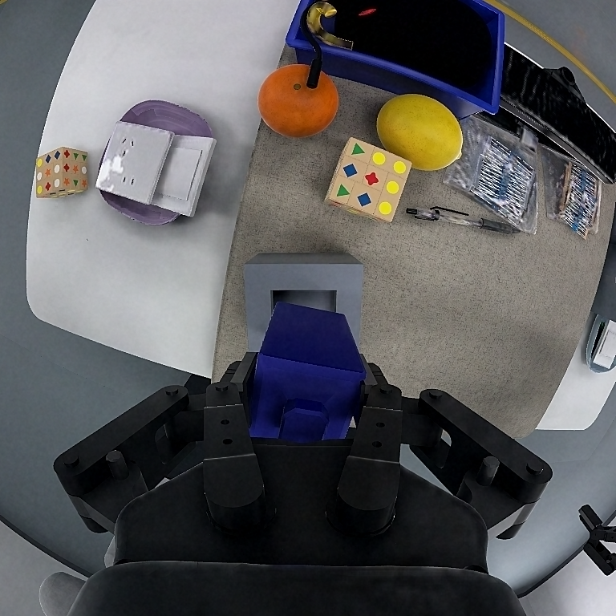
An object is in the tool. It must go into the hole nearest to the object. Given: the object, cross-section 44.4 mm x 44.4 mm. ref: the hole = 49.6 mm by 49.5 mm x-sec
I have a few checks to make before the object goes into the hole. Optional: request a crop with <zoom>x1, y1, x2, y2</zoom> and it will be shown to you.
<zoom>230, 200, 480, 450</zoom>
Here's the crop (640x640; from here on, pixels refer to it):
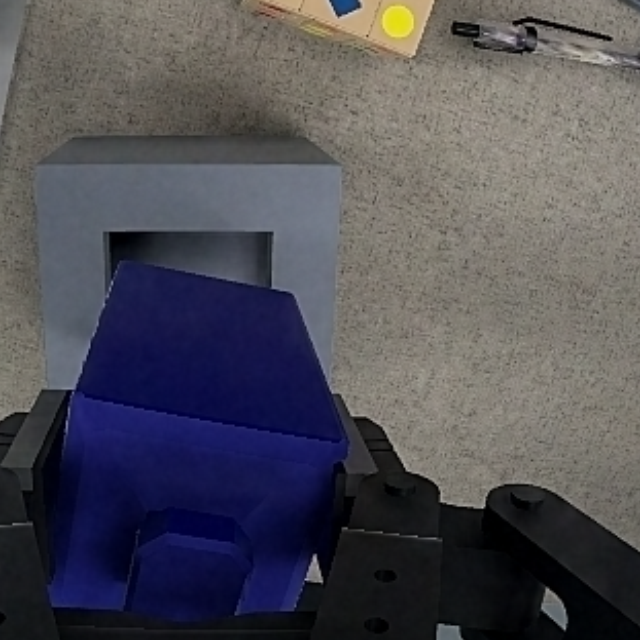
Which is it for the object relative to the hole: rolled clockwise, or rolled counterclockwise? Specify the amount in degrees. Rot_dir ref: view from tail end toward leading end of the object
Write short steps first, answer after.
Across its leading end, its midline runs from (104, 340) to (274, 372)
Matched to the hole, that would run from (103, 356) to (277, 356)
So it's rolled about 12° clockwise
Final answer: clockwise, 12°
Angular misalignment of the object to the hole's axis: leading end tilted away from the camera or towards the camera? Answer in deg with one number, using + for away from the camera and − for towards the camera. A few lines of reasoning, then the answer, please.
Leading end at (190, 356)
50 mm back along its center line: (188, 453)
If it were straight, that would be at (190, 453)
The difference has a component of 0.3 px towards the camera
At about 4.38 px/mm, that's 0.3 / 4.38 = 0.1 mm
Its tail end leans asin(0.1 / 50) = 0° that way
Final answer: 0
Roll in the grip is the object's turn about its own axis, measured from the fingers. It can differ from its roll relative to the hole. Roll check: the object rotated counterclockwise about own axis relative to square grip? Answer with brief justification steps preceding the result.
Across its leading end, its midline runs from (104, 340) to (274, 372)
Square in the fingers, that would run from (103, 355) to (277, 357)
So it's rolled about 11° clockwise
Final answer: no
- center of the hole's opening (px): (188, 311)
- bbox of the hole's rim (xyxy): [102, 230, 273, 386]
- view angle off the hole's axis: 19°
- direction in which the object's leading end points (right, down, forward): [0.00, -0.29, 0.96]
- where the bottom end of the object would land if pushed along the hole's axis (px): (190, 312)
